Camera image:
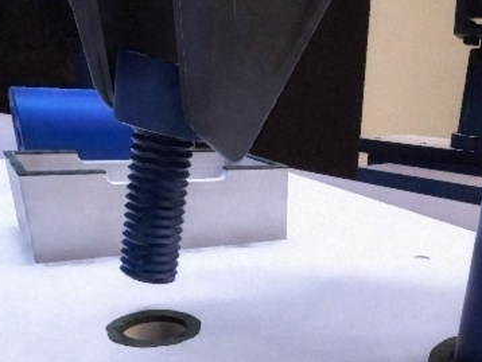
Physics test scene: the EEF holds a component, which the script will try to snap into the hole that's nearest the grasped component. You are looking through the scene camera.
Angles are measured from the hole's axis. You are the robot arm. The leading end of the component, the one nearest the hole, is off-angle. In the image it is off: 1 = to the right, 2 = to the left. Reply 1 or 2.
2
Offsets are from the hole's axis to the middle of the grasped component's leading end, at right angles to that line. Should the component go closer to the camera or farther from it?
Closer
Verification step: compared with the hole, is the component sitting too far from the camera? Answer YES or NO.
YES
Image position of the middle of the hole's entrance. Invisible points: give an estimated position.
x=154, y=327
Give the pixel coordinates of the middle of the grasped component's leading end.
x=148, y=274
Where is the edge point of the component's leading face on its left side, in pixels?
x=119, y=270
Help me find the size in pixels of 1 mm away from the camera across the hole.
2.8
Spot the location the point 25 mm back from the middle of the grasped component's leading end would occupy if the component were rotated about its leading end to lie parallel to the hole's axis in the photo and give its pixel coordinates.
x=128, y=82
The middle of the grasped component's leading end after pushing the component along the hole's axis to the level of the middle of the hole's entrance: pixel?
x=152, y=309
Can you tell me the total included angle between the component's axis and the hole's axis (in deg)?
11°
